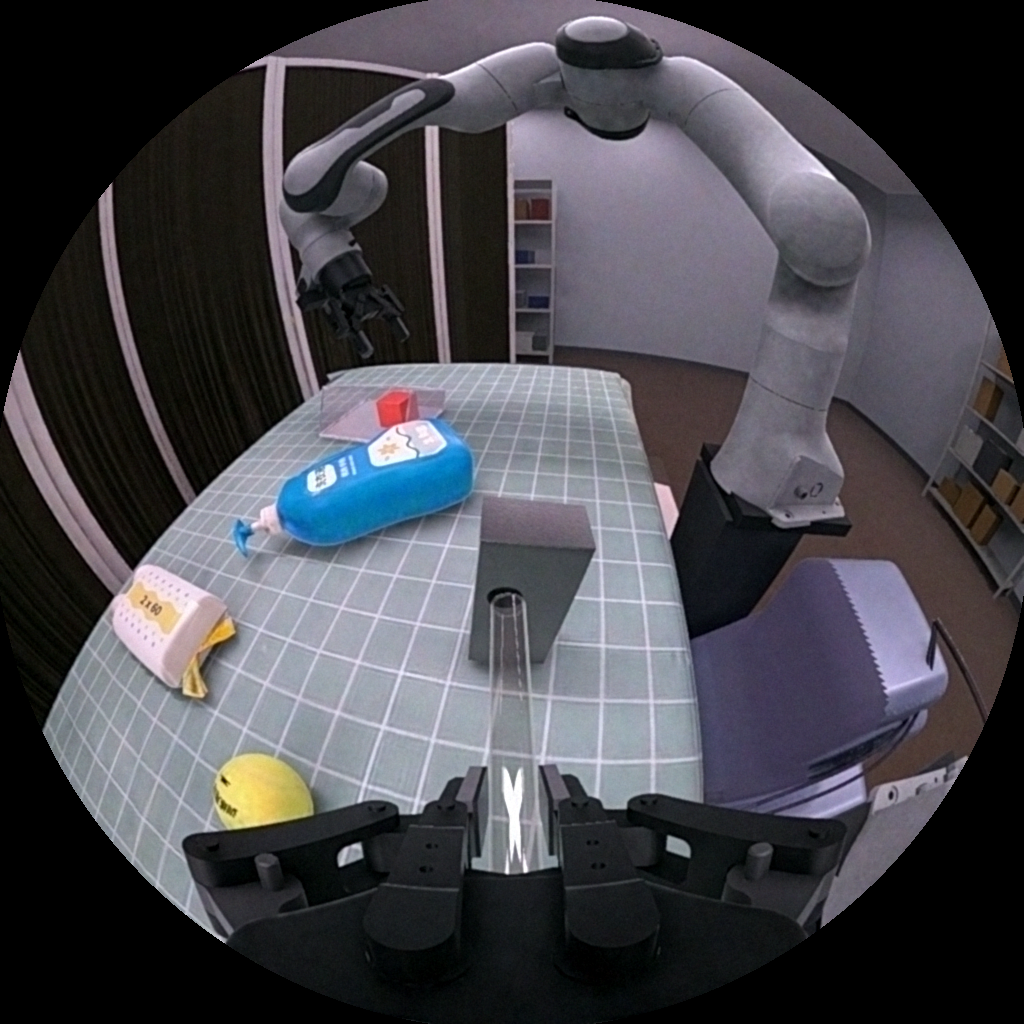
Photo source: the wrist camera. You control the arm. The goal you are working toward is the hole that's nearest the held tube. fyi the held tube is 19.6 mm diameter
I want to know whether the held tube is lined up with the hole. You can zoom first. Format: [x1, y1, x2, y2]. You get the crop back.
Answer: [420, 540, 590, 710]
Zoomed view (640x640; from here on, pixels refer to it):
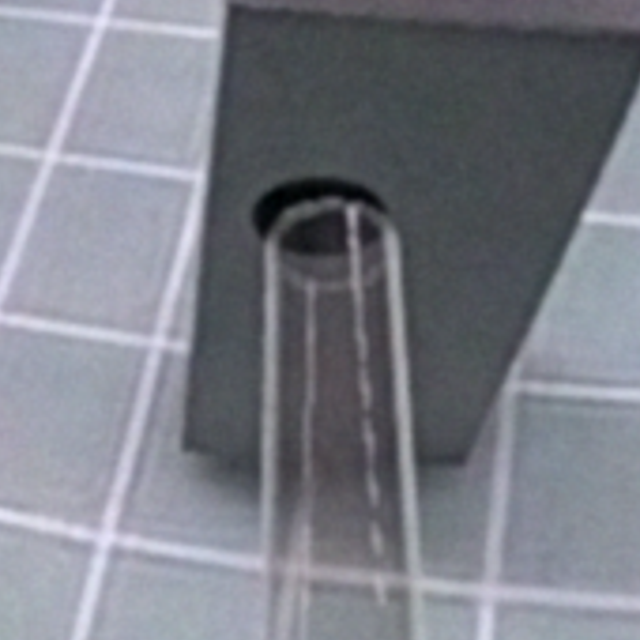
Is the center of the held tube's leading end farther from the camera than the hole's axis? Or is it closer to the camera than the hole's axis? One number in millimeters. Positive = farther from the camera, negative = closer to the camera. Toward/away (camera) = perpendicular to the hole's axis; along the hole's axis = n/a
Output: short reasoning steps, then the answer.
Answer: Leading end at (332, 244), hole at (319, 218)
Gap along the axis ≈ 4.7 mm
Pushed straight in, it lands at (332, 219)
Its miss has a component of 0.8 px farther from the camera
Scale that way ≈ 3.87 px/mm
Offset = 0.8 / 3.87 = 0.2 mm
Answer: +0.2
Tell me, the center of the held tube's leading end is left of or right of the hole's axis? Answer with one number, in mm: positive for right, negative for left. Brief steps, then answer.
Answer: Leading end at (332, 244), hole at (319, 218)
Gap along the axis ≈ 4.7 mm
Pushed straight in, it lands at (332, 219)
Its miss has a component of 12.7 px right
Scale that way ≈ 6.64 px/mm
Offset = 12.7 / 6.64 = 1.9 mm
Answer: +1.9
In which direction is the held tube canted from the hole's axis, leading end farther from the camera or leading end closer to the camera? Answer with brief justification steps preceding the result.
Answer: Leading end at (332, 244)
50 mm back along its center line: (340, 536)
If it were straight, that would be at (336, 557)
The difference has a component of 17.7 px closer to the camera
At about 2.88 px/mm, that's 17.7 / 2.88 = 6.1 mm
Its tail end leans asin(6.1 / 50) = 7° that way, so its leading end points farther from the camera
Answer: Farther
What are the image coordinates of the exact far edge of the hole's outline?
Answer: (320, 256)
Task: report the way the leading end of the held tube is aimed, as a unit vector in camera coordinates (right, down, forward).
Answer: [-0.03, -0.55, 0.84]
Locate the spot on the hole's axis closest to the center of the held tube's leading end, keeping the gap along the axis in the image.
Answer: (319, 243)
